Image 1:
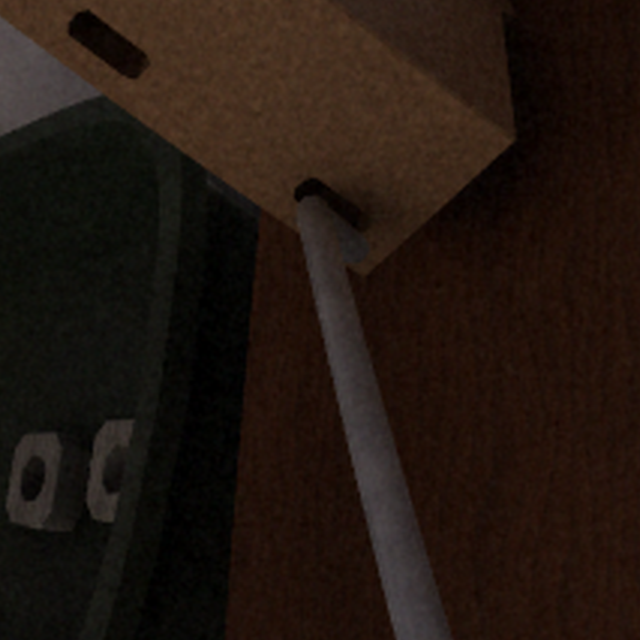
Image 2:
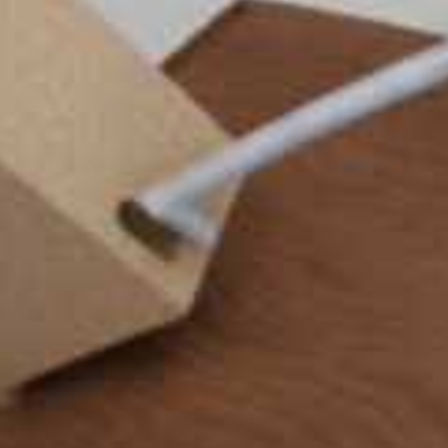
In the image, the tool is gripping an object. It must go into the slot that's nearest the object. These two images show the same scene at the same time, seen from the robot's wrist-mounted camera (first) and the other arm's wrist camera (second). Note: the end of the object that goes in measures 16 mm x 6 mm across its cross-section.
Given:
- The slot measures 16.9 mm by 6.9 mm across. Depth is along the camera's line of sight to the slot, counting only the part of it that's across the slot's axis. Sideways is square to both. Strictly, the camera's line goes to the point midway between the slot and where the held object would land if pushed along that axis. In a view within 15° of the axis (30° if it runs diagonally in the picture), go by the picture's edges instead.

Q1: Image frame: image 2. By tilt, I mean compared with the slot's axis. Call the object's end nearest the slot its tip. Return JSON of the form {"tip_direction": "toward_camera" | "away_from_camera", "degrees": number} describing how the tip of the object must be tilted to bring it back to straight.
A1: {"tip_direction": "away_from_camera", "degrees": 12}
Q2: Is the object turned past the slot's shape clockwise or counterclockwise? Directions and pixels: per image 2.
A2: clockwise
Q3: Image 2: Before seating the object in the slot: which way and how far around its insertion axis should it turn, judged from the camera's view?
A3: counterclockwise 5°
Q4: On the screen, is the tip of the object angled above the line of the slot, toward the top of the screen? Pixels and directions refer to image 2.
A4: No
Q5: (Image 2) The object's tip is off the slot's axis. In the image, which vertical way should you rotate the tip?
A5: Up
